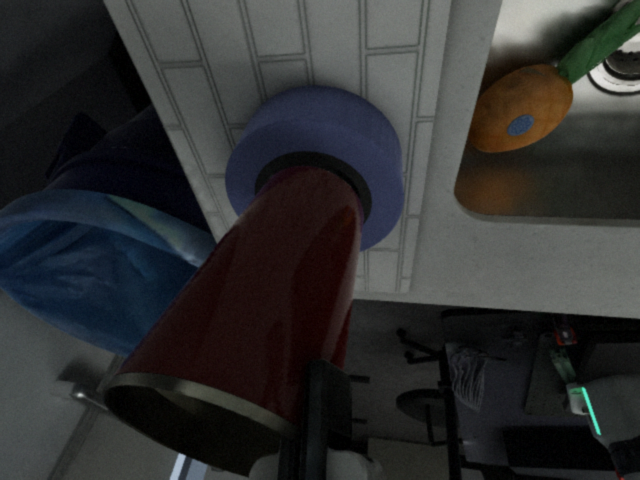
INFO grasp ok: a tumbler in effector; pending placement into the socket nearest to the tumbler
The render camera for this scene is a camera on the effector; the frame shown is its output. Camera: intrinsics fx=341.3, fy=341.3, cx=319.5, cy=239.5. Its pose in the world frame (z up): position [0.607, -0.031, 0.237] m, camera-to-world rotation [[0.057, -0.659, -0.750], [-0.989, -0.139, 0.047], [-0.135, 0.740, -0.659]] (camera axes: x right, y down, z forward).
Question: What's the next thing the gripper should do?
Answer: Swing the tumbler's rear end 7 degrees right and 4 degrees away from the camera, pivoting on its leading end. Move the tumbler 0.0010 m left and 0.0207 m away from the camera. Then guide it straight in.

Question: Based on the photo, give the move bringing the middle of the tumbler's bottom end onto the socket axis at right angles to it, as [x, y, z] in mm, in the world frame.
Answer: [-20.5, 3.5, 0.0]

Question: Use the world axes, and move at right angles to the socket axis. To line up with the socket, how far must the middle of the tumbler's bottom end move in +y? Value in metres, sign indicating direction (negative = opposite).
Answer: 0.0035

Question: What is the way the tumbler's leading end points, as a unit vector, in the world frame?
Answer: [-0.08, -0.11, -0.99]

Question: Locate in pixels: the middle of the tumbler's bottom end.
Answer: [311, 211]

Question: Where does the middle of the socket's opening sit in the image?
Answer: [312, 201]

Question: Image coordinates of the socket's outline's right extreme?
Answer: [359, 212]

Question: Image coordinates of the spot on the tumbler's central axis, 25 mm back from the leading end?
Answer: [301, 235]

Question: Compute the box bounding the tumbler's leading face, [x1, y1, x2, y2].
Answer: [262, 164, 363, 249]

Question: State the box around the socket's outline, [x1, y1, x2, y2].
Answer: [265, 161, 360, 234]

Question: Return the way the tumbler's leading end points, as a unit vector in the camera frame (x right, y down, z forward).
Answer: [0.24, -0.66, 0.71]

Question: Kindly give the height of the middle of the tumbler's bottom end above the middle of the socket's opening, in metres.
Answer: 0.0312

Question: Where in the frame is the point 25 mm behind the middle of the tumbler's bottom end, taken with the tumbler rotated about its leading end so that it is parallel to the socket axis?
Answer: [305, 238]

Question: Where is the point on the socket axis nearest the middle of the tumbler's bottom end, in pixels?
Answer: [305, 231]

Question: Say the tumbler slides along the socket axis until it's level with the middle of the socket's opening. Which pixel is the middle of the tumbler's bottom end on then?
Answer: [318, 181]

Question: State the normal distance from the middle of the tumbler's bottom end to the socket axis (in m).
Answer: 0.0208
